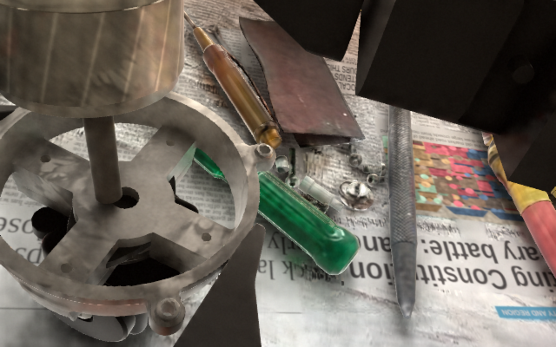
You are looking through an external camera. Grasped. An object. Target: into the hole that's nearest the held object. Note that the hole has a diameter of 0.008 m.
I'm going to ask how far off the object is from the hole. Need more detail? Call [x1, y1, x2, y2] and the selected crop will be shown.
[30, 110, 150, 230]
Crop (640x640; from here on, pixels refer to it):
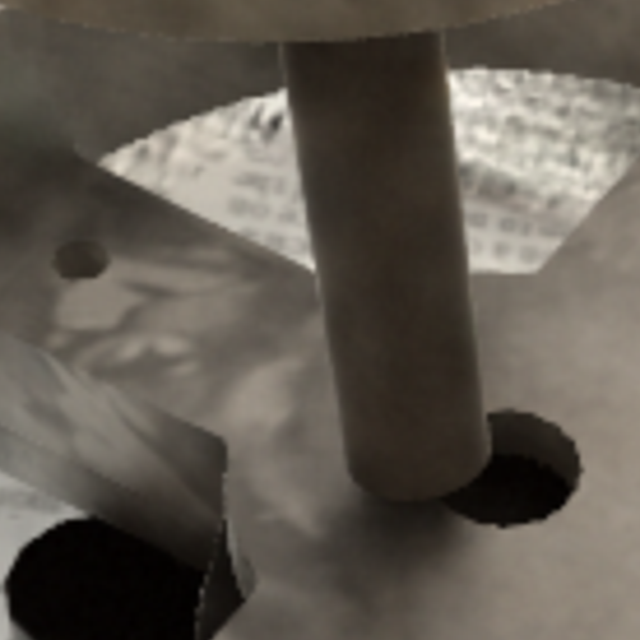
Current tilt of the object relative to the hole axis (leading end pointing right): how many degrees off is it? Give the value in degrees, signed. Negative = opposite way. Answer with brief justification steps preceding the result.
Leading end at (418,454)
20 mm back along its center line: (378,161)
If it were straight, that would be at (421,217)
The difference has a component of 46.3 px left
At about 20.68 px/mm, that's 46.3 / 20.68 = 2.2 mm
Its upper end leans asin(2.2 / 20) = 6° that way, so its leading end points right
=> 6
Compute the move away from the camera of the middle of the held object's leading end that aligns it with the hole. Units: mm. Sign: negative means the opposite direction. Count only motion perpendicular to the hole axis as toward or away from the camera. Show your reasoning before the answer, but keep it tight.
Leading end at (418,454), hole at (505,467)
Gap along the axis ≈ 2.2 mm
Pushed straight in, it lands at (417,477)
Its miss has a component of 11.6 px closer to the camera
Scale that way ≈ 14.05 px/mm
Offset = 11.6 / 14.05 = 0.8 mm
=> 0.8
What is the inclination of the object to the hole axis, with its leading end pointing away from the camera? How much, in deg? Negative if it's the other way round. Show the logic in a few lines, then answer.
Leading end at (418,454)
20 mm back along its center line: (378,161)
If it were straight, that would be at (421,217)
The difference has a component of 61.0 px farther from the camera
At about 14.45 px/mm, that's 61.0 / 14.45 = 4.2 mm
Its upper end leans asin(4.2 / 20) = 12° that way, so its leading end points closer to the camera
=> -12
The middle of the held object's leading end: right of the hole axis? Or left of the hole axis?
Left
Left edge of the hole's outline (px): (430,466)
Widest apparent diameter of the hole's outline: 148 px
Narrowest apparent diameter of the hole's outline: 113 px
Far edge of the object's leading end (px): (422,409)
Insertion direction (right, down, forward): [-0.26, 0.63, 0.73]
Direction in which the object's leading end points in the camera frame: [-0.11, 0.78, 0.61]
